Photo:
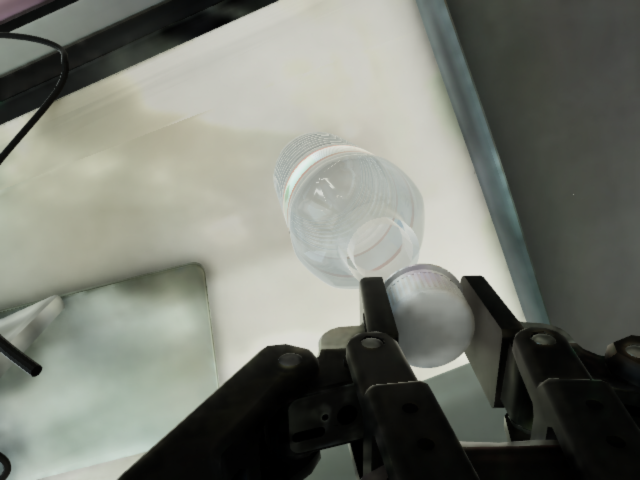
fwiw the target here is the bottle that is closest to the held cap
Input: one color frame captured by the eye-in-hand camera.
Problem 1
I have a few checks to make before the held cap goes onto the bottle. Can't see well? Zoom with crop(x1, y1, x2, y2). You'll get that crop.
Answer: crop(330, 190, 520, 380)
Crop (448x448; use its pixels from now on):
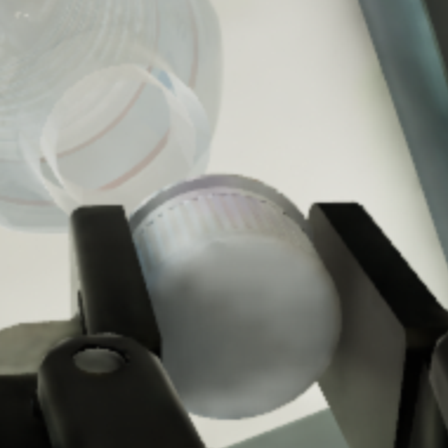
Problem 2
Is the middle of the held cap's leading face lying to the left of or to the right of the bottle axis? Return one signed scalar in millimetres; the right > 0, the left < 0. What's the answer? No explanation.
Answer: +3.1
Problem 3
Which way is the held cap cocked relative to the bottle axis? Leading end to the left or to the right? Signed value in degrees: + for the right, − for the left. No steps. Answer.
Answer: +7.1
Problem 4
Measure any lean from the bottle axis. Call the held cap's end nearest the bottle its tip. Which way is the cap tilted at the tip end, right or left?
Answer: Right
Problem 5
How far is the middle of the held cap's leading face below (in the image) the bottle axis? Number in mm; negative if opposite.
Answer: +6.4
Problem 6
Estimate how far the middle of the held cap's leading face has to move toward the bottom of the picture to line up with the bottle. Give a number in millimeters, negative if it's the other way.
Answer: -6.4
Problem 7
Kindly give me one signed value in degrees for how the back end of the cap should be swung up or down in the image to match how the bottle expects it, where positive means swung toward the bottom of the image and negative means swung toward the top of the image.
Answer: -4.4°
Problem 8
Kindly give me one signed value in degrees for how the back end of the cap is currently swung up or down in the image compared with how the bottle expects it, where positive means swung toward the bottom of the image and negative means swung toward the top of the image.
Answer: +4.4°
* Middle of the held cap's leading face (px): (211, 269)
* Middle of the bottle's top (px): (126, 149)
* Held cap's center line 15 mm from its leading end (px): (234, 326)
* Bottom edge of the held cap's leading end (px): (205, 362)
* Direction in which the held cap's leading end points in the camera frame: [-0.01, -0.34, 0.94]
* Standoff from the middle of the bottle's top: 33.5 mm
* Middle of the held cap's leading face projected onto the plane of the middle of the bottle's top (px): (144, 188)
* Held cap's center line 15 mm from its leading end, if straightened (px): (250, 316)
